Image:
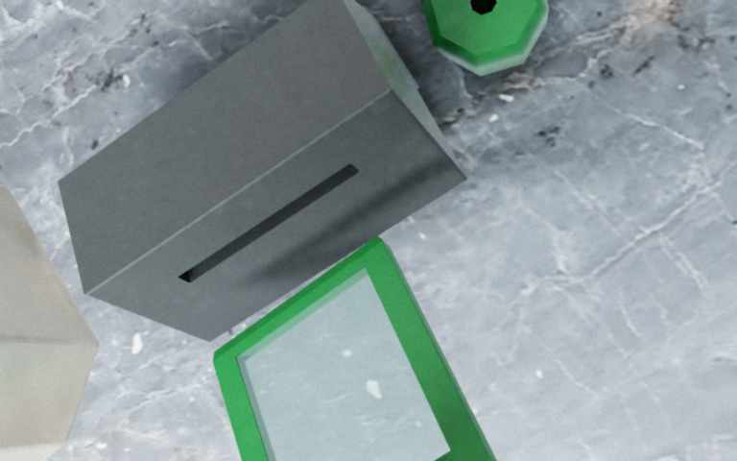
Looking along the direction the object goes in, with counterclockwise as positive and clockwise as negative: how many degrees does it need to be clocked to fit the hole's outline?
-2°
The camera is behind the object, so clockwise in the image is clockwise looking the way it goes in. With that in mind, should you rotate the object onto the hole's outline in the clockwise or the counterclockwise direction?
Rotate it in the clockwise direction.
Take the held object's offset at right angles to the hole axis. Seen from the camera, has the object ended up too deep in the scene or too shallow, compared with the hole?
Too deep
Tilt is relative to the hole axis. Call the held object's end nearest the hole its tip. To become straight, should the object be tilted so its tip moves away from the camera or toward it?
It should be tilted so its tip moves toward the camera.
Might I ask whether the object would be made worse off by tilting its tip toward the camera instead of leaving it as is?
No
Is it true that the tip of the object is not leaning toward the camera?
Yes
